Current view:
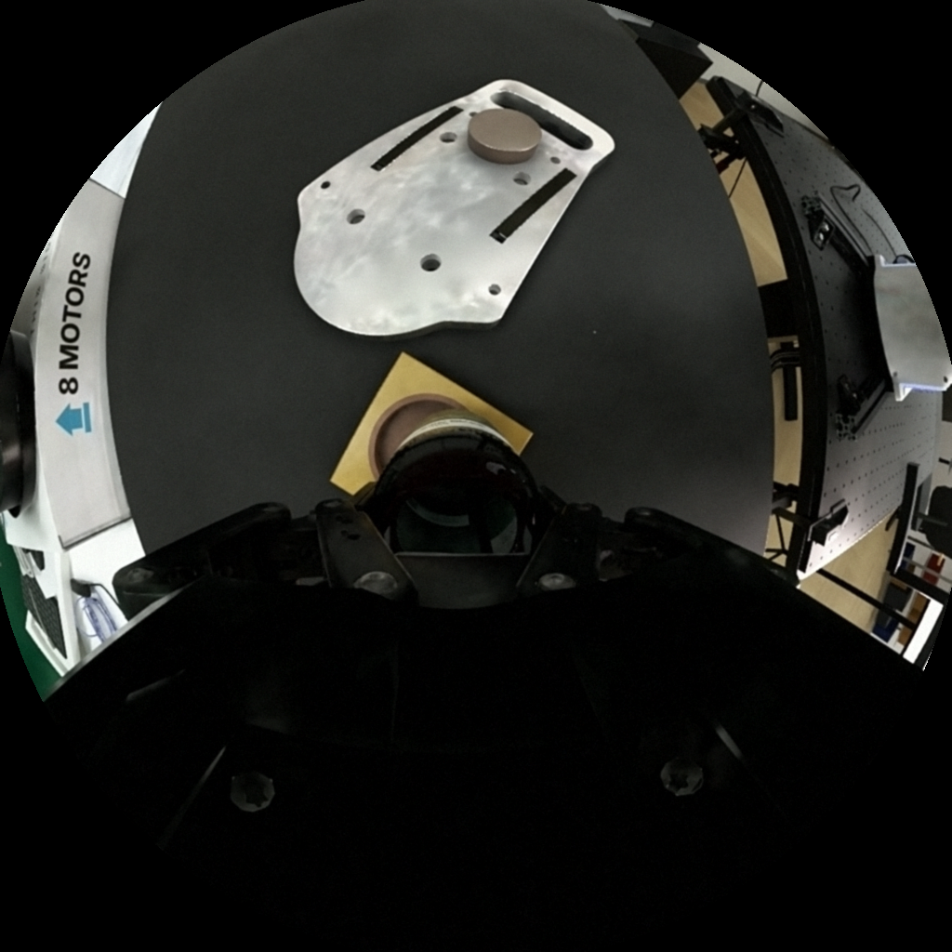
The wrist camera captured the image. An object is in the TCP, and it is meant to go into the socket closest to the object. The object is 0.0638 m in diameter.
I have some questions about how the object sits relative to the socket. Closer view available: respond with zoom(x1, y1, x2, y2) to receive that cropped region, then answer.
zoom(320, 310, 570, 560)
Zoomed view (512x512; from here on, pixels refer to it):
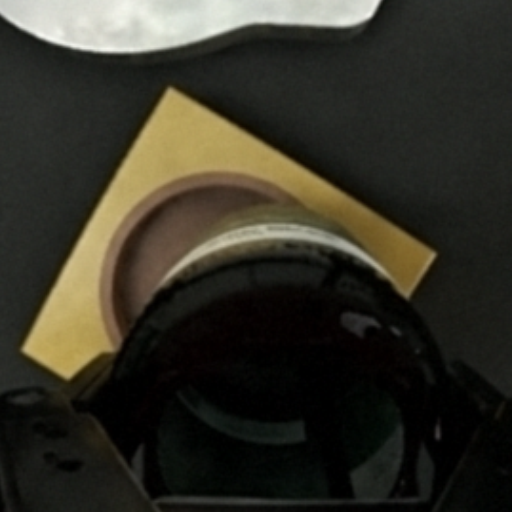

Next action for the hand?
Swing the object's back end 5° toward the top of the picture, pivoting on its leading end. Shift the object 17.1 mm to the left and 3.8 mm toward the top of the picture. Then guide it straight in.
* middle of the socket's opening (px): (218, 295)
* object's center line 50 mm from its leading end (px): (277, 362)
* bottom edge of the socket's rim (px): (222, 401)
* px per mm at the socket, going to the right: 3.3
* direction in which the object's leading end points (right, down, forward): [-0.07, -0.29, 0.96]
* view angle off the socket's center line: 9°
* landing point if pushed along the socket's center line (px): (275, 306)
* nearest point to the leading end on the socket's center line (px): (217, 297)
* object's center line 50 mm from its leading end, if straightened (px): (276, 345)
